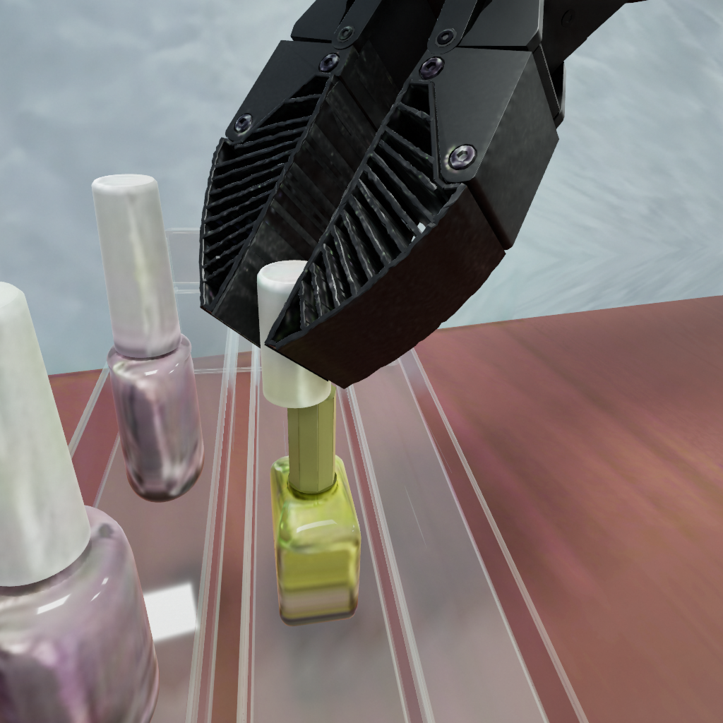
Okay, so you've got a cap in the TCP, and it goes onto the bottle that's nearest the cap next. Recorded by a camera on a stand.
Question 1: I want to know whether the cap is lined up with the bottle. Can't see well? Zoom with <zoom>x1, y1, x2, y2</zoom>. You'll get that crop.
<zoom>200, 250, 390, 440</zoom>
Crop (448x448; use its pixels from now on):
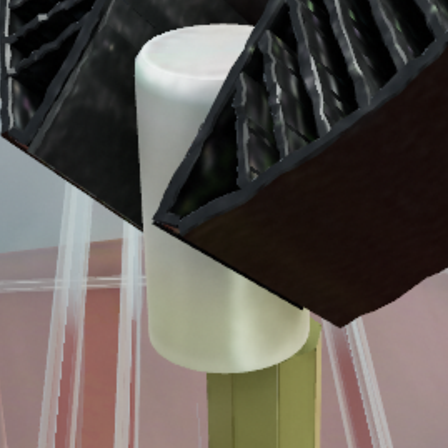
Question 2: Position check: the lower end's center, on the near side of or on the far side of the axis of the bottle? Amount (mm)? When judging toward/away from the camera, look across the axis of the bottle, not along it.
near side, 2.0 mm
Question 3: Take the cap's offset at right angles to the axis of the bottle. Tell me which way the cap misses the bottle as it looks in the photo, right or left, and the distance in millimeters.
Left, 3.6 millimeters
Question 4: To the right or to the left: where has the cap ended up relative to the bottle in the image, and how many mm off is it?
To the left, 3.6 mm
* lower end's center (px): (229, 329)
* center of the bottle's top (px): (264, 332)
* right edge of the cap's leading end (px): (309, 327)
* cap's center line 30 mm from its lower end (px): (220, 50)
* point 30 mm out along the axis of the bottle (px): (262, 59)
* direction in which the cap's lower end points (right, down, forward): [-0.02, 0.88, 0.48]
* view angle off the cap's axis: 58.7°
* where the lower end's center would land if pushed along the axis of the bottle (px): (229, 343)
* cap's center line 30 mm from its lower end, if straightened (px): (223, 50)
